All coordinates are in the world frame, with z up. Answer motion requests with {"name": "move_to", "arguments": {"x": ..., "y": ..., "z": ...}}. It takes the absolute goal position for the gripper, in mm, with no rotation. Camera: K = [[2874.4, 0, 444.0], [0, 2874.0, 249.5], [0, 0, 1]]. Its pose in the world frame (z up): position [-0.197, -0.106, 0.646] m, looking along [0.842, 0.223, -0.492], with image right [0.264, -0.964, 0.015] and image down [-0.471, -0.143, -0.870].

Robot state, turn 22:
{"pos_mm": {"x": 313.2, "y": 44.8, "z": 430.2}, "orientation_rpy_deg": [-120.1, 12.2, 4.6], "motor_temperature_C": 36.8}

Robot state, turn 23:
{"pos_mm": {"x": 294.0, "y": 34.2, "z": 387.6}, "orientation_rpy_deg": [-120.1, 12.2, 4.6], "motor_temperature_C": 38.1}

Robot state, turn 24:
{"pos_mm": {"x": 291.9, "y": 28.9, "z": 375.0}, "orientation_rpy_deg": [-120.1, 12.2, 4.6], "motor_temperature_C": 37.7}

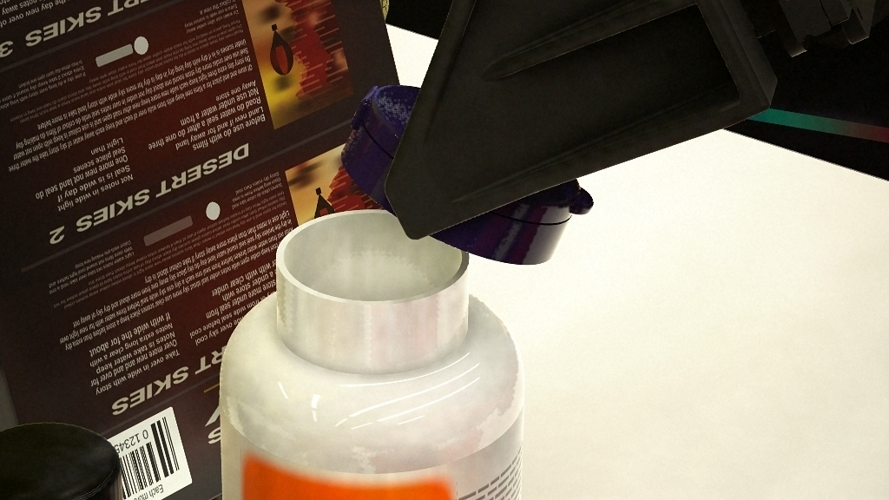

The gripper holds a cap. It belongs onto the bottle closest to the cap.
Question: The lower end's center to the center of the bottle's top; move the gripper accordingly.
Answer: {"name": "move_to", "arguments": {"x": 290.1, "y": 44.1, "z": 361.2}}
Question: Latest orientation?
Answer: [-120.1, 12.2, 4.6]
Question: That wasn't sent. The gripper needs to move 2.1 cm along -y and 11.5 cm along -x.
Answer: {"name": "move_to", "arguments": {"x": 176.9, "y": 7.9, "z": 375.0}}
